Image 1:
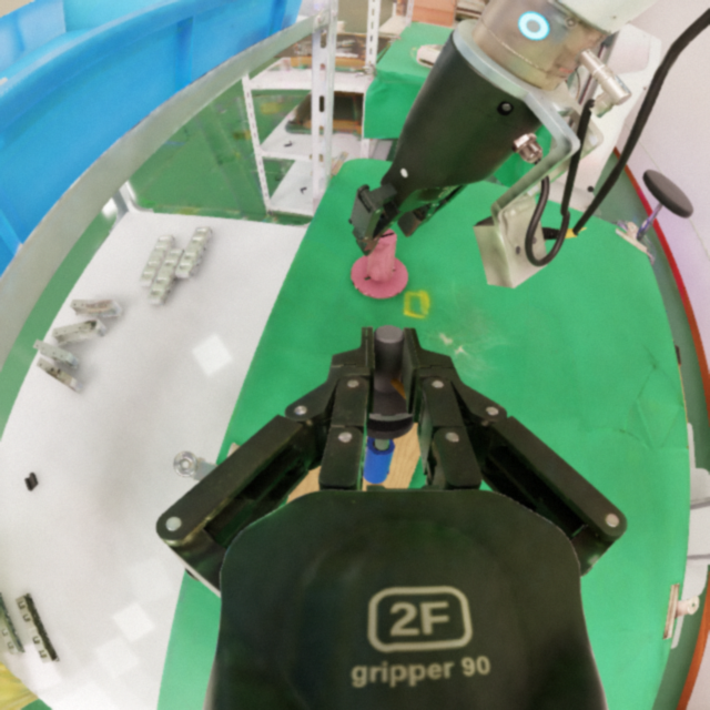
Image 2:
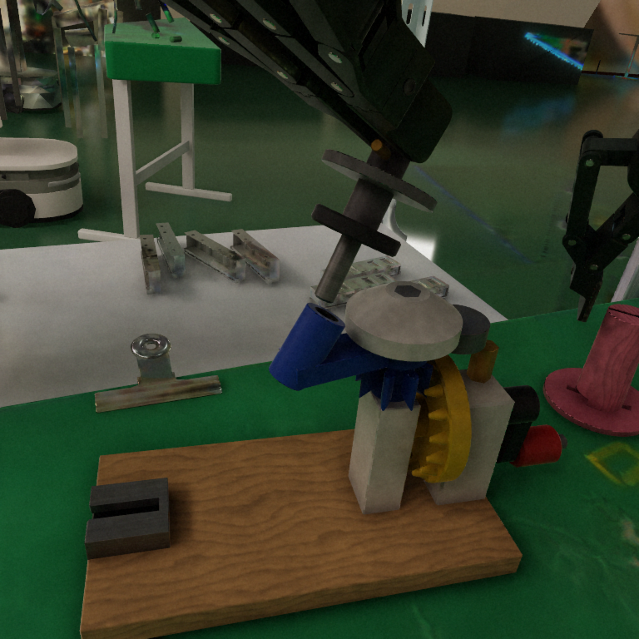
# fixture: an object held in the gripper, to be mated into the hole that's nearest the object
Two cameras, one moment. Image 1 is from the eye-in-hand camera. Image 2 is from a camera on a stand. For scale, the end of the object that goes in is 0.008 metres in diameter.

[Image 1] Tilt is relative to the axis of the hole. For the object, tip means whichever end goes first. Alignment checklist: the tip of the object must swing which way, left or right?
left
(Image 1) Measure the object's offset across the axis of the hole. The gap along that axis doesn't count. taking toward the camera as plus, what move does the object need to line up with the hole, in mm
-5.0 mm
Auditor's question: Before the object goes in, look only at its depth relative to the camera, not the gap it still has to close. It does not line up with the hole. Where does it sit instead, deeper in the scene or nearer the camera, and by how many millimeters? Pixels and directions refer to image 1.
Nearer the camera, 5.0 mm
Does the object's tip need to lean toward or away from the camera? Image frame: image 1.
It needs to lean toward the camera.
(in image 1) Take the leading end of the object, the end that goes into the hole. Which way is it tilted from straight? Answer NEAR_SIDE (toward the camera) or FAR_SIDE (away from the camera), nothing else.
FAR_SIDE
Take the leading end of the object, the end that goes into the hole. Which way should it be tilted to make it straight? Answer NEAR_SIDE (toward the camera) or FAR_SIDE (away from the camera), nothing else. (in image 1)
NEAR_SIDE
